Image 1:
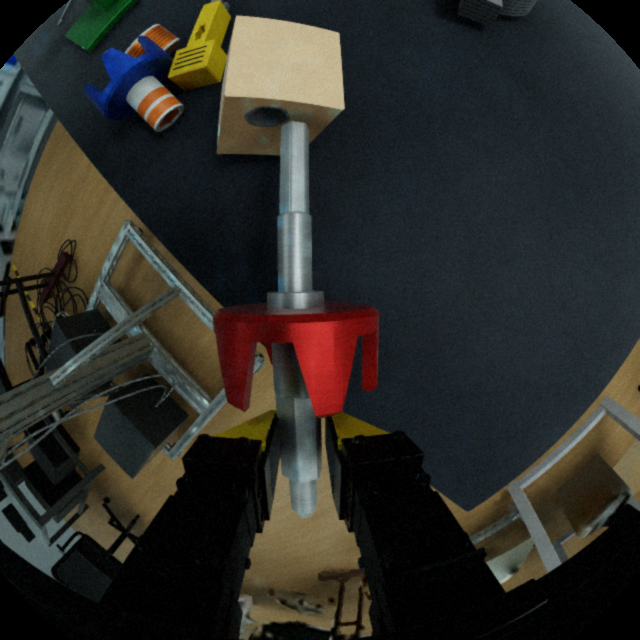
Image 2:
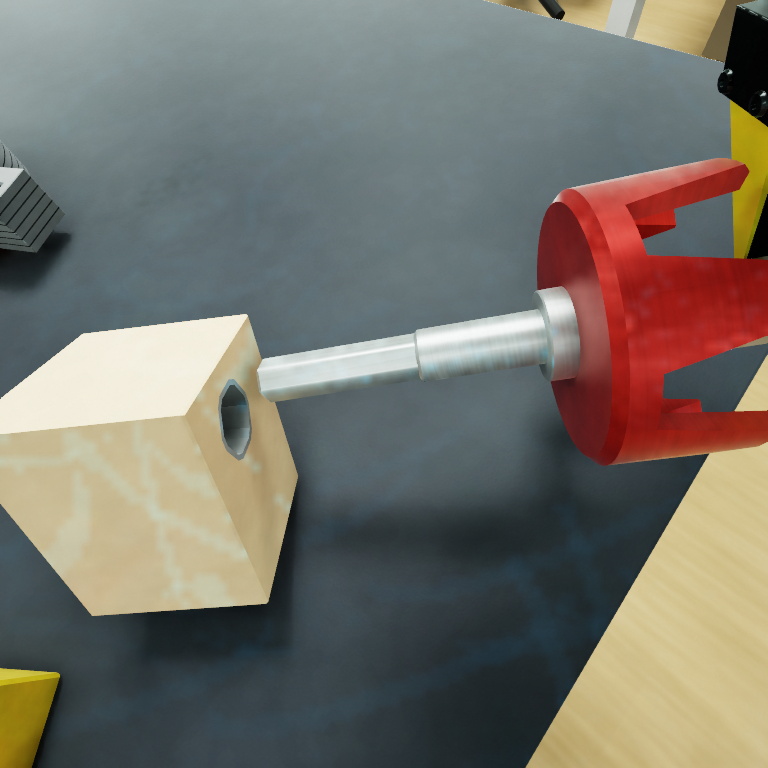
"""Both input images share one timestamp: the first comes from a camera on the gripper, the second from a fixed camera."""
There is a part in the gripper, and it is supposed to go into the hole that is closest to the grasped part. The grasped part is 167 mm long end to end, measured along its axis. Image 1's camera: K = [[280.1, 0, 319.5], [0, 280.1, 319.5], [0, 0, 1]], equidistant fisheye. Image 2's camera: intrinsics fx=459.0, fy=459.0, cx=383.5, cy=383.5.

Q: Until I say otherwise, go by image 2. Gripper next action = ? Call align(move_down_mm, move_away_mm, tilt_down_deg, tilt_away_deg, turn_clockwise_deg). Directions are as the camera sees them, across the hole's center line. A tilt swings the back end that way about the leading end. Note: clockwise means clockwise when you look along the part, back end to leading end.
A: align(8.2, -7.1, 3, 4, 0)
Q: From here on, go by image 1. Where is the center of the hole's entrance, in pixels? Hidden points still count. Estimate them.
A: [267, 117]
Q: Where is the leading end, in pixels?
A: [295, 126]
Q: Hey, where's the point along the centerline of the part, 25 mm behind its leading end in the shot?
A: [294, 183]
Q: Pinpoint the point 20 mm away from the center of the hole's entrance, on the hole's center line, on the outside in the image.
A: [266, 161]
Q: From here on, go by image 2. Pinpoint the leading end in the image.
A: [264, 381]
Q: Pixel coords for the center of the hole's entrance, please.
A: [236, 419]
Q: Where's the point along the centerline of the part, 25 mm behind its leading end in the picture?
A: [365, 364]
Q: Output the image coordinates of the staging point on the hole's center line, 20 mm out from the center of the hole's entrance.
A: [323, 410]
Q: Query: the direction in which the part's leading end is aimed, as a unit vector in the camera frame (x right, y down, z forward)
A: [-0.98, 0.15, 0.15]
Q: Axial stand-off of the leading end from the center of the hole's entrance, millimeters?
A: 5 mm
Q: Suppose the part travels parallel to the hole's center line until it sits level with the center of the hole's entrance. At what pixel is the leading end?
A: [244, 383]
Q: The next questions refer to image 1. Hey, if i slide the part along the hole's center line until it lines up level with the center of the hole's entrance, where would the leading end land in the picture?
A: [294, 116]
